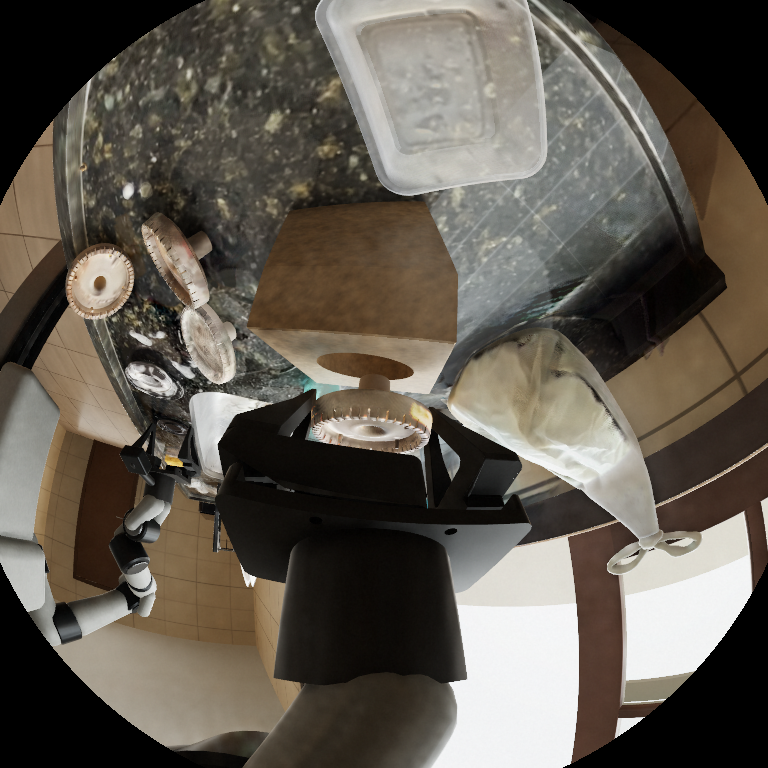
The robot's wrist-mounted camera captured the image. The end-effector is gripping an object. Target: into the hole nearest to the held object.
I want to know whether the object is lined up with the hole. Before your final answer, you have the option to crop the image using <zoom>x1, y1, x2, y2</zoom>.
<zoom>300, 270, 500, 470</zoom>
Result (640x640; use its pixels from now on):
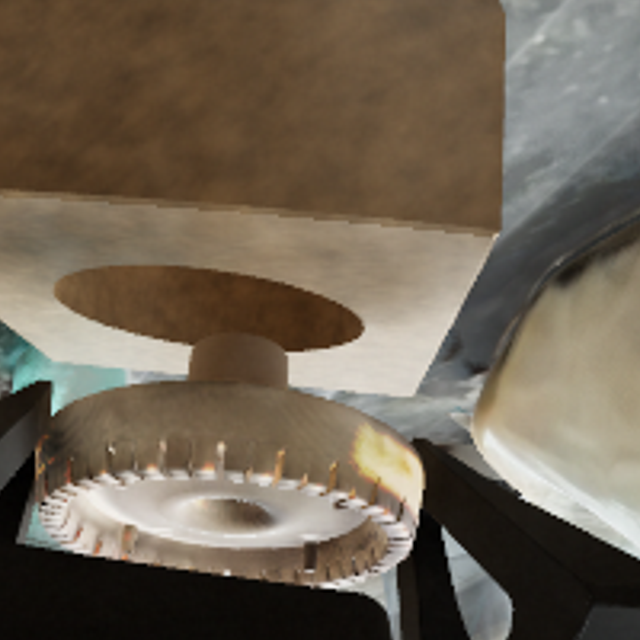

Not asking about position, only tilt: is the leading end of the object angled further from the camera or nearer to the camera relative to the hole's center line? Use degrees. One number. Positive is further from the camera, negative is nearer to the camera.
18

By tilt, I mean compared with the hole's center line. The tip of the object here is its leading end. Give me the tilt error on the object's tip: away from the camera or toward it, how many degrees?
Away from the camera, 18°

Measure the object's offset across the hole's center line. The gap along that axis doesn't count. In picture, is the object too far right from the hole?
Yes

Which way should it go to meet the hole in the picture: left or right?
Left

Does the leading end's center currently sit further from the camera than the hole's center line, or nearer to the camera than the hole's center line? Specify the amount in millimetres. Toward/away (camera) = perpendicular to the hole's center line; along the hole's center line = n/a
Unclear from this view: somewhere between 2.0 mm nearer and 9.0 mm further. A closer look or another angle would help.

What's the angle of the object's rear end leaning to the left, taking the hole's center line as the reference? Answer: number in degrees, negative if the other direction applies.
-1
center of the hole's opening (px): (207, 314)
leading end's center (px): (239, 356)
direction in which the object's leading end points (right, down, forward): [0.06, -0.87, 0.49]
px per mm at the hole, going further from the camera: 1.3
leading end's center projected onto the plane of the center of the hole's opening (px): (244, 320)
